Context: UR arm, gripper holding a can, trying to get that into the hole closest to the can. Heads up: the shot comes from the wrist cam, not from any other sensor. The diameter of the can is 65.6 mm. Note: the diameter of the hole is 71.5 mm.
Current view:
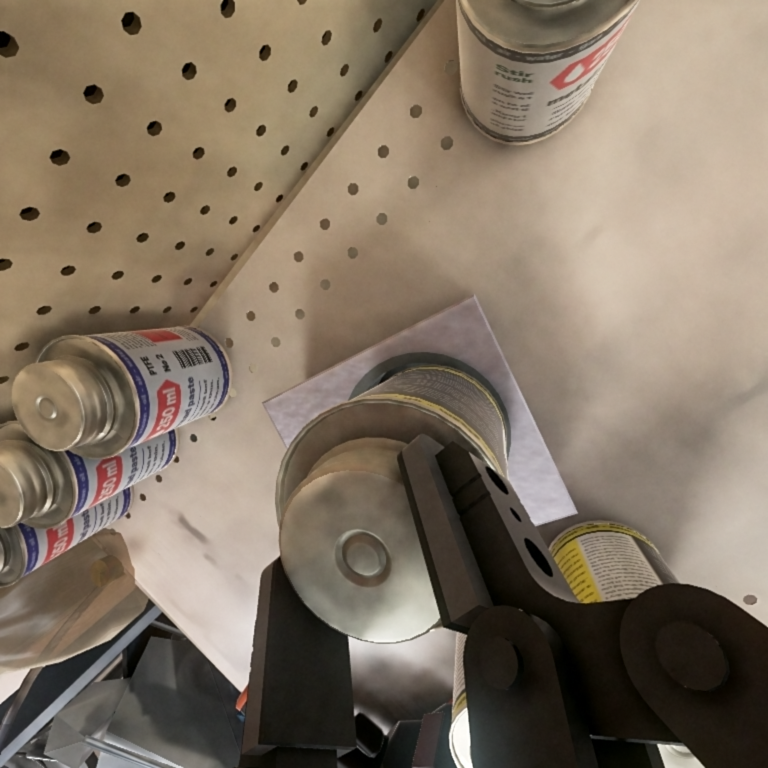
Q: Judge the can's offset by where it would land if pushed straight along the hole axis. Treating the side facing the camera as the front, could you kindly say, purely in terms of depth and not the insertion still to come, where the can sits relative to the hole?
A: In front of it
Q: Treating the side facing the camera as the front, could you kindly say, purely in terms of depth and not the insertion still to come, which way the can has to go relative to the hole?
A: Toward the back
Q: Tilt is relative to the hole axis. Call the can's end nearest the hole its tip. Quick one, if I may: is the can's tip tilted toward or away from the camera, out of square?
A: Away
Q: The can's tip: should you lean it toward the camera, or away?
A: toward
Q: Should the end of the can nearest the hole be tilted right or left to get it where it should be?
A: left
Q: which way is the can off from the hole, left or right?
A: right
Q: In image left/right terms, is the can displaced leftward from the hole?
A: No
